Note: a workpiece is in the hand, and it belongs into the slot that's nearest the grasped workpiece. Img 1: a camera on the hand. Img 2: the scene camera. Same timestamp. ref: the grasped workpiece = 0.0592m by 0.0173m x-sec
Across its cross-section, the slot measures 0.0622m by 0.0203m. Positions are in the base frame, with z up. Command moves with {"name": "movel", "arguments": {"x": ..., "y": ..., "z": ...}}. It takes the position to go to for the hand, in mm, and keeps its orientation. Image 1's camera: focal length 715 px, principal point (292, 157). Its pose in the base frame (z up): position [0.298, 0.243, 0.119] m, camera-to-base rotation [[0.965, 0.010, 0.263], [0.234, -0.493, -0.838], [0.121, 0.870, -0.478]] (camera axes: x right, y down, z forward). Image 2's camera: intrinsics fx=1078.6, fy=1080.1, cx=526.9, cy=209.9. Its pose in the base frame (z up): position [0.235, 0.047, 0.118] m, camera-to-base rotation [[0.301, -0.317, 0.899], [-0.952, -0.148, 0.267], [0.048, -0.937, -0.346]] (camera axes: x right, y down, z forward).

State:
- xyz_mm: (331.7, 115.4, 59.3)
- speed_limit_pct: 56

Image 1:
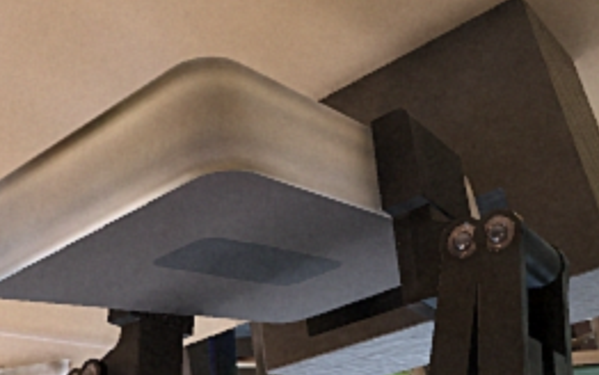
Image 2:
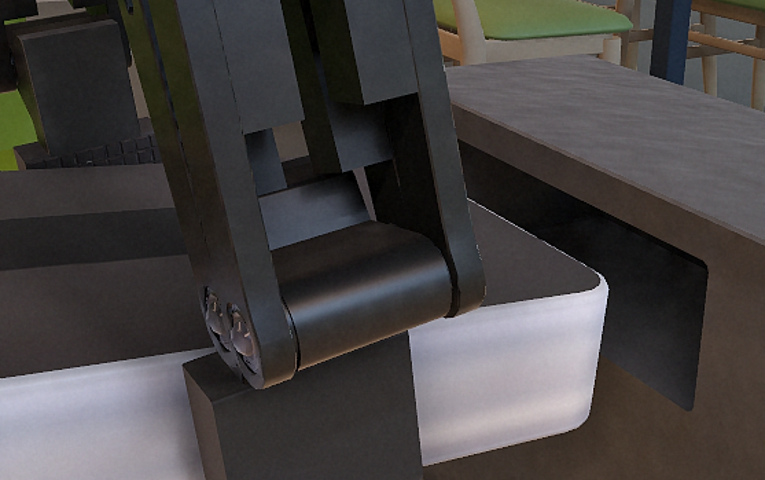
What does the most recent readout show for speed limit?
56%

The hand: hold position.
{"name": "movel", "arguments": {"x": 331.7, "y": 115.4, "z": 59.3}}
